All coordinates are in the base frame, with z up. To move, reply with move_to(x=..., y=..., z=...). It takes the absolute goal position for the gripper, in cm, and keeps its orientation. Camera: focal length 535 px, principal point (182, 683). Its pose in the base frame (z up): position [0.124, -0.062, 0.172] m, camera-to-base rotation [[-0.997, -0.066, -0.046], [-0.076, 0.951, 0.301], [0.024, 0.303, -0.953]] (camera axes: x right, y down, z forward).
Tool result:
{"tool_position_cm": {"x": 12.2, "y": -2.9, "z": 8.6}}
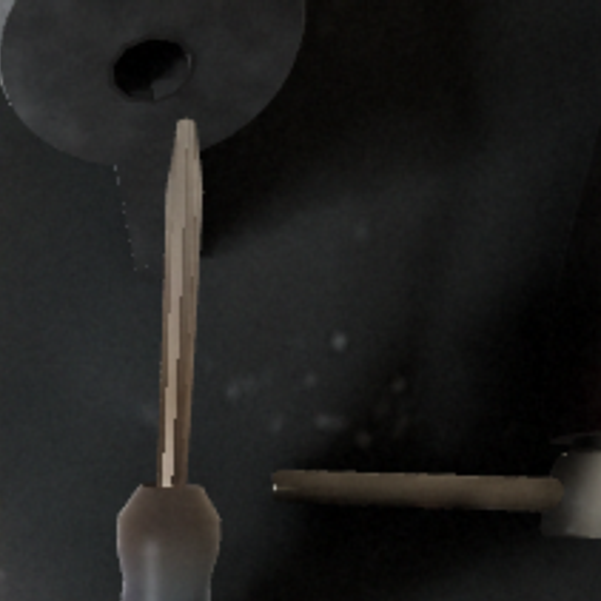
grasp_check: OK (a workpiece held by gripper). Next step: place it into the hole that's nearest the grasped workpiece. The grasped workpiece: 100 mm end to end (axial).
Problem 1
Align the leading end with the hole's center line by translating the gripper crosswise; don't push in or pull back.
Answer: move_to(x=12.5, y=-2.8, z=8.8)
